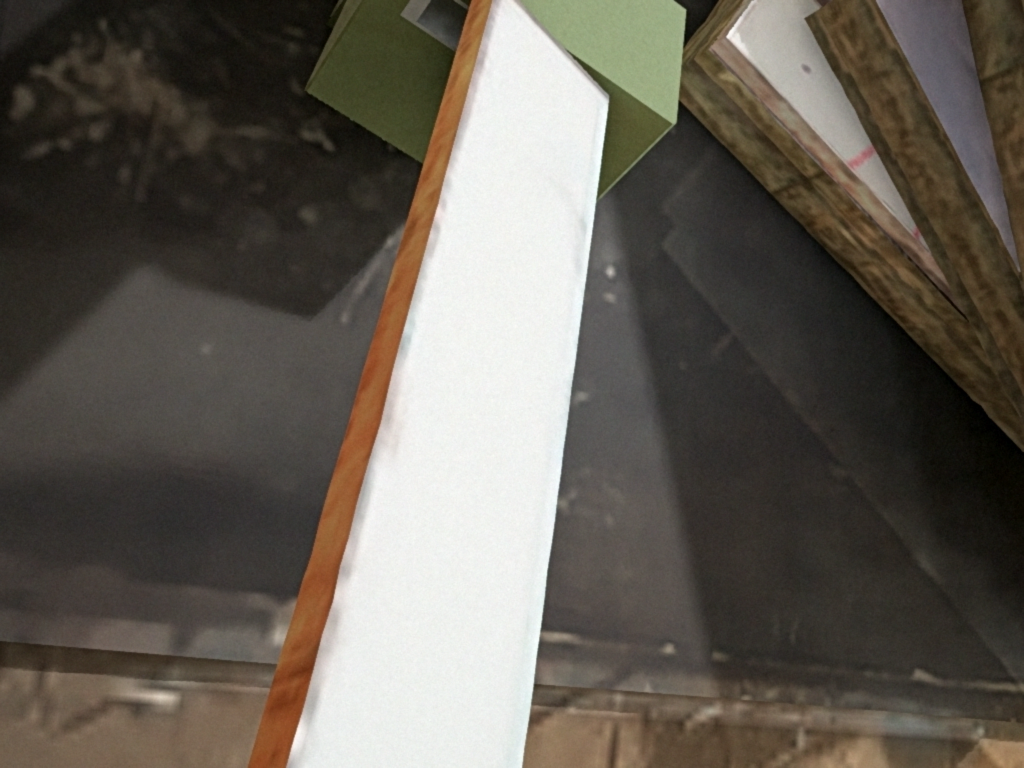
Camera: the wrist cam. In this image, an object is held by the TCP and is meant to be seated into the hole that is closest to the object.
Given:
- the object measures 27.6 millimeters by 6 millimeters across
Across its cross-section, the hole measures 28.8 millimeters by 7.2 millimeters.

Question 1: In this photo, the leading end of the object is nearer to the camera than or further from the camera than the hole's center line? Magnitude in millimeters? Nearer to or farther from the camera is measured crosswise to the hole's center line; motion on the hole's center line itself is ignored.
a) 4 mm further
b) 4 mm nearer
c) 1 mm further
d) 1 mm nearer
b
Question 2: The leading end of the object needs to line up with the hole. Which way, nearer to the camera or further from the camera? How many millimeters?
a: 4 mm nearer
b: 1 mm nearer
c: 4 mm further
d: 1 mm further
c
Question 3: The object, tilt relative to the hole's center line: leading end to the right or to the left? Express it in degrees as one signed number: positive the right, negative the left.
-1
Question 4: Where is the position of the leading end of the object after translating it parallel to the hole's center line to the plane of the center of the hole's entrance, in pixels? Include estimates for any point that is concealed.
(542, 47)
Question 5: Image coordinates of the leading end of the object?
(542, 49)
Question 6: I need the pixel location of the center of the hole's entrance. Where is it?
(500, 55)
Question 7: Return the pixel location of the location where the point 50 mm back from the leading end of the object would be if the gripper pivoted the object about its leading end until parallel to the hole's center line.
(494, 249)
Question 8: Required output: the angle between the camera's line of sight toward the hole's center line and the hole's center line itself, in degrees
33 degrees
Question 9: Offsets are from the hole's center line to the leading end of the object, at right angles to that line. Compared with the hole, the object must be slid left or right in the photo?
Left
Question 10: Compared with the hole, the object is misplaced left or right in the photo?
Right
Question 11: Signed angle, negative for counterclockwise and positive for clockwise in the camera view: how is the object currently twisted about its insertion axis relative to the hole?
13°
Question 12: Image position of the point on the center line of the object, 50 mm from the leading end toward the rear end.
(500, 254)
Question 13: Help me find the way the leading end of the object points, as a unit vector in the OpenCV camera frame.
[0.13, -0.75, 0.64]
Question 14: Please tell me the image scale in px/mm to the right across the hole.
6.0
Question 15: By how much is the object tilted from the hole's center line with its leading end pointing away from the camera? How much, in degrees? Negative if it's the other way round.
-1
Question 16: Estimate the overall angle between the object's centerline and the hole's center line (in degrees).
1 degree
